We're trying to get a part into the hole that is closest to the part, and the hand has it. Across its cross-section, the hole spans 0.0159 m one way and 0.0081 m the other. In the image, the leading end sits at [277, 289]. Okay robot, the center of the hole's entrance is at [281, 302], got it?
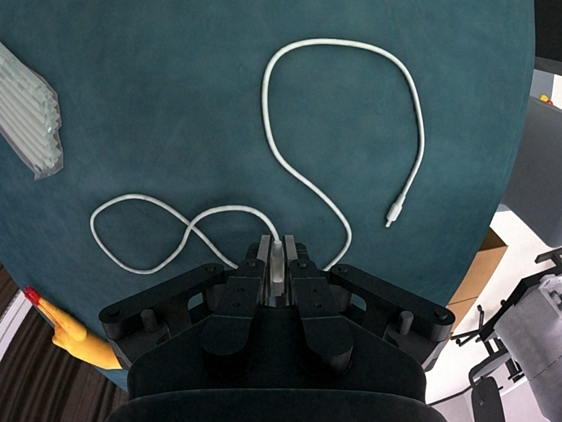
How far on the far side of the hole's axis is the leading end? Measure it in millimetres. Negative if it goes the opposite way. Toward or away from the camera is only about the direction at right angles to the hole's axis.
0

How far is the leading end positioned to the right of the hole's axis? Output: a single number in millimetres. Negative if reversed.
-3

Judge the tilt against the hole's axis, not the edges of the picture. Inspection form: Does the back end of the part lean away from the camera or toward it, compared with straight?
The back end leans 6° away from the camera.

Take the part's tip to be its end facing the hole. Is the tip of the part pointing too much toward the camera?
Yes

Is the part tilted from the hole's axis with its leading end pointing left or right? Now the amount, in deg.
1 degree left

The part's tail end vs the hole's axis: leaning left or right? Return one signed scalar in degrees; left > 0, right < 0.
-1

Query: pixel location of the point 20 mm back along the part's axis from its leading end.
[277, 265]

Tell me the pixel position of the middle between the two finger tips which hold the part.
[277, 254]

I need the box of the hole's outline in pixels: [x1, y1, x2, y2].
[275, 293, 287, 312]

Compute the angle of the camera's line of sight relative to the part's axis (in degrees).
45

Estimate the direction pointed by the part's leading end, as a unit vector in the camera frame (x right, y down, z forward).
[-0.01, 0.89, 0.46]

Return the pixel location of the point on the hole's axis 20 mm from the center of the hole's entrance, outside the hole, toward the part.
[281, 283]

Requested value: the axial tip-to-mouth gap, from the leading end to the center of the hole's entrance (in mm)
14

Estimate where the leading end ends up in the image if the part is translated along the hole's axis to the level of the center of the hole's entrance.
[277, 302]
